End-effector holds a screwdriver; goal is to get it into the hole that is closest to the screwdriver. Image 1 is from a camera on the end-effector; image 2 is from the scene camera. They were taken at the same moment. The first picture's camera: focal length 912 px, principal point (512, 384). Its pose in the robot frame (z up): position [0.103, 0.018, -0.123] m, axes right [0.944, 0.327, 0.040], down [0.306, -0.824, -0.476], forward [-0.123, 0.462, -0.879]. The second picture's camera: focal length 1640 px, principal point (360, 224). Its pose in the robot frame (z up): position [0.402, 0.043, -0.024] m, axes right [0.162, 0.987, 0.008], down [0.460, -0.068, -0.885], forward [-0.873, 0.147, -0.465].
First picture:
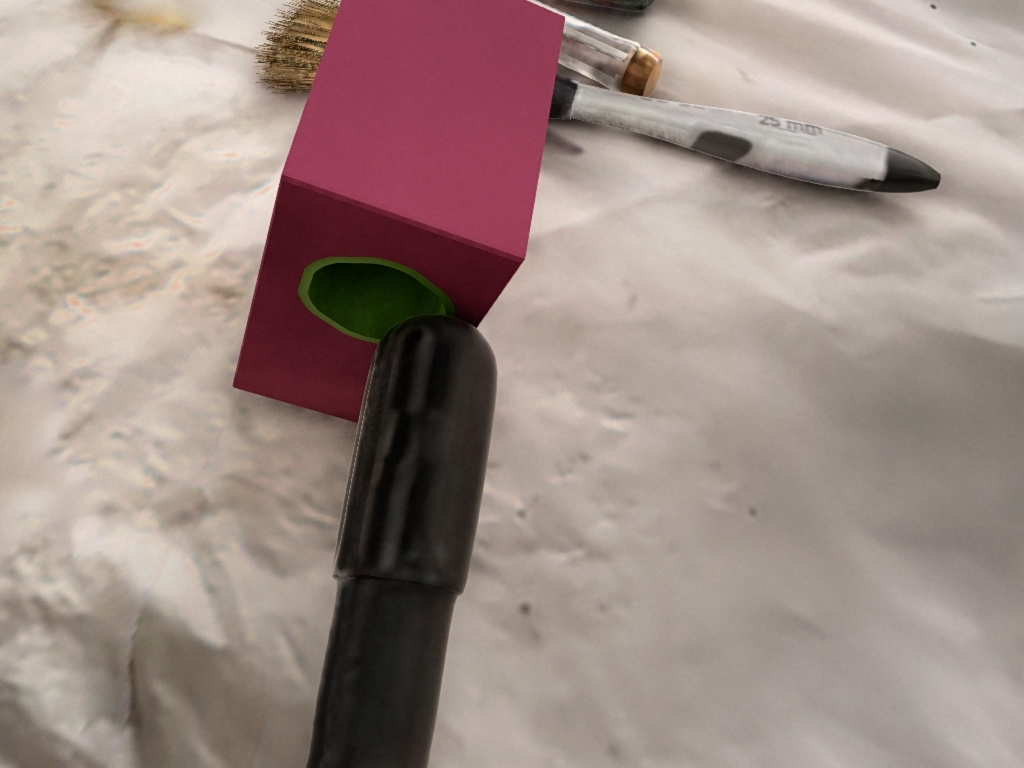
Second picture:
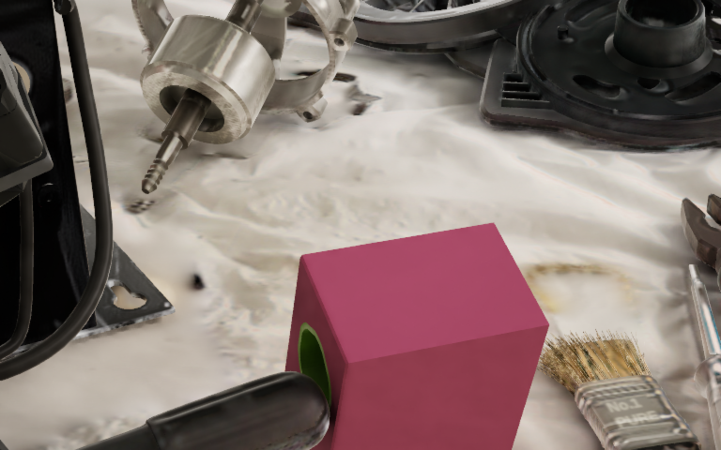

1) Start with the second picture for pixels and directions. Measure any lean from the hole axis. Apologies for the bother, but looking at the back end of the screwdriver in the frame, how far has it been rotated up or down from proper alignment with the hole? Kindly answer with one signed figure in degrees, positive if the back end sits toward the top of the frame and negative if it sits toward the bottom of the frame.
-8.6°

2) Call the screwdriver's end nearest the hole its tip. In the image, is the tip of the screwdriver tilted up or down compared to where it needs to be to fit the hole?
up

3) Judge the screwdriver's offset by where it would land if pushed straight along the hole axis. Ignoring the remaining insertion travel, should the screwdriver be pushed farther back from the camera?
Yes.

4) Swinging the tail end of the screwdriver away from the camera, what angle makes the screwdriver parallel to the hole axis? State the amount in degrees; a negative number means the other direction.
-4.1

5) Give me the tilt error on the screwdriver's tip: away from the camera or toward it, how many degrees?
Toward the camera, 4.1°

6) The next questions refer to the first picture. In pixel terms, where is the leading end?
(442, 323)

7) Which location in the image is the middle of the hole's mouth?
(376, 303)

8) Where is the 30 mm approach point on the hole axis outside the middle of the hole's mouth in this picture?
(333, 473)

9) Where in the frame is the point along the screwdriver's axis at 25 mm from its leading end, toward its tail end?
(418, 474)

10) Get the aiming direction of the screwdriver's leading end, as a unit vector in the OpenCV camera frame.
[0.12, -0.94, 0.33]

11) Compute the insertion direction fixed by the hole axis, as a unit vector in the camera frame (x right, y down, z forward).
[0.14, -0.87, 0.48]

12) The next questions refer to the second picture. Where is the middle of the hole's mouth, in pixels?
(314, 373)

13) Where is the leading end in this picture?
(323, 400)

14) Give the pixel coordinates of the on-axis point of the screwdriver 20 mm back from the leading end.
(246, 428)

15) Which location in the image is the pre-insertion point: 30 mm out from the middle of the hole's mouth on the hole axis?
(197, 395)

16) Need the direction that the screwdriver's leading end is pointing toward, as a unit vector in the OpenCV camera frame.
[0.92, -0.31, 0.25]

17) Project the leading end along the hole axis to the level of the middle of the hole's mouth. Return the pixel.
(328, 399)

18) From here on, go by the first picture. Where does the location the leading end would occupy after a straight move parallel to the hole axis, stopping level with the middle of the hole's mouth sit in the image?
(443, 316)
